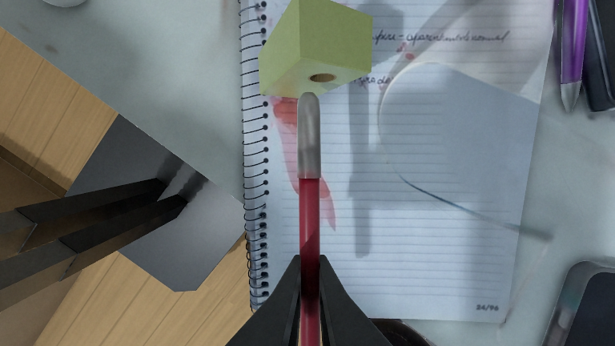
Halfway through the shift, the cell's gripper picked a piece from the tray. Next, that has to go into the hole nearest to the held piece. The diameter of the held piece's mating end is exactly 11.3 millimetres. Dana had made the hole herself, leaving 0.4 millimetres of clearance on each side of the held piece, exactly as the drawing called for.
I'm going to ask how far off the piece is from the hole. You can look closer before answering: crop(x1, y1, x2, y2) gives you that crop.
crop(240, 50, 360, 170)
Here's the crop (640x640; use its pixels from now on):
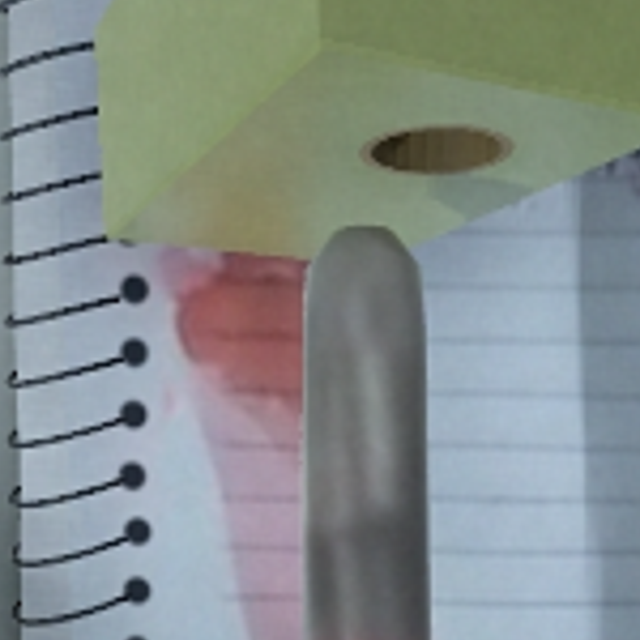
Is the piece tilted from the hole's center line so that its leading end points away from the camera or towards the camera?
Away
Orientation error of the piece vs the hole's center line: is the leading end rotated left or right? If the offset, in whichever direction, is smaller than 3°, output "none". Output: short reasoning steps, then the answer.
Leading end at (363, 229)
30 mm back along its center line: (366, 565)
If it were straight, that would be at (368, 564)
The difference has a component of 1.3 px left
At about 10.78 px/mm, that's 1.3 / 10.78 = 0.1 mm
Its rear end leans asin(0.1 / 30) = 0° that way
Answer: none
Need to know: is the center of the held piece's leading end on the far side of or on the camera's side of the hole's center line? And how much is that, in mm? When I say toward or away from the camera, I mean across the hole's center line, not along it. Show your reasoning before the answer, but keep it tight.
Leading end at (363, 229), hole at (436, 152)
Gap along the axis ≈ 7.6 mm
Pushed straight in, it lands at (362, 140)
Its miss has a component of 14.4 px towards the camera
Scale that way ≈ 3.72 px/mm
Offset = 14.4 / 3.72 = 3.9 mm
Answer: 3.9 mm to the camera's side
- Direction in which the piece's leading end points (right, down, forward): [-0.01, -1.00, -0.06]
